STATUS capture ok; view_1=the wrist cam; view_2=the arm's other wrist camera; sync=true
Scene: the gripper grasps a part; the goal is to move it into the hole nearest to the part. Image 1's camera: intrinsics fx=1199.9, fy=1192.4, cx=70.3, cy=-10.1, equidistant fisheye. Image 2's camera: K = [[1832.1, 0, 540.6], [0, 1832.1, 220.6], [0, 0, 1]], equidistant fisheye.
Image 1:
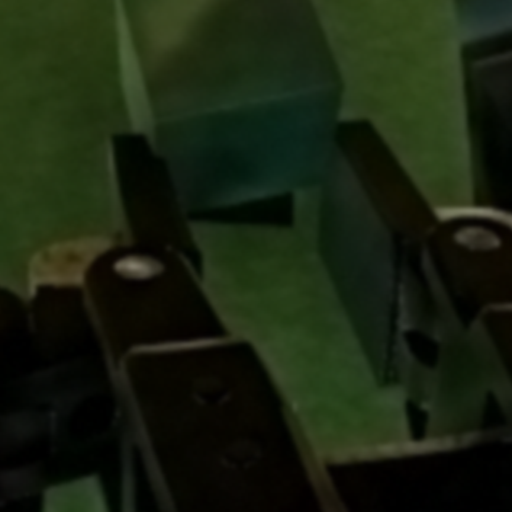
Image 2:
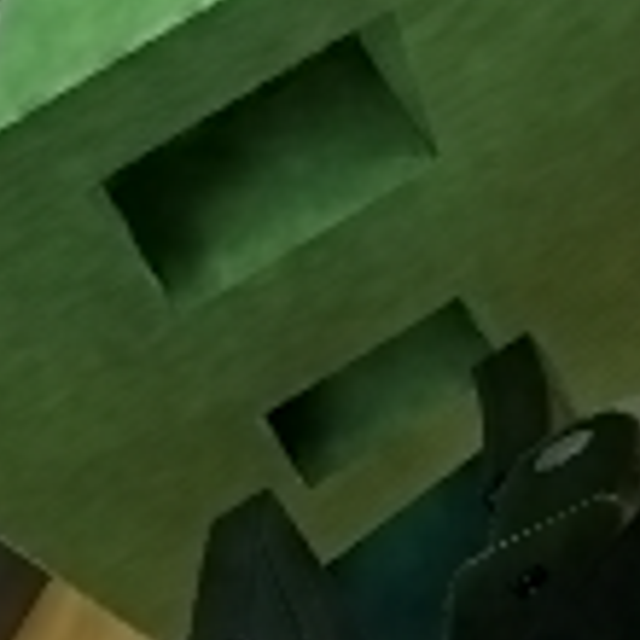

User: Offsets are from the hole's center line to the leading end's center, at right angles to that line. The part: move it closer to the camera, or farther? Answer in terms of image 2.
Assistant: Farther

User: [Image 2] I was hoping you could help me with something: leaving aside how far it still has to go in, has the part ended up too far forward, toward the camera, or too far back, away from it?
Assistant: forward
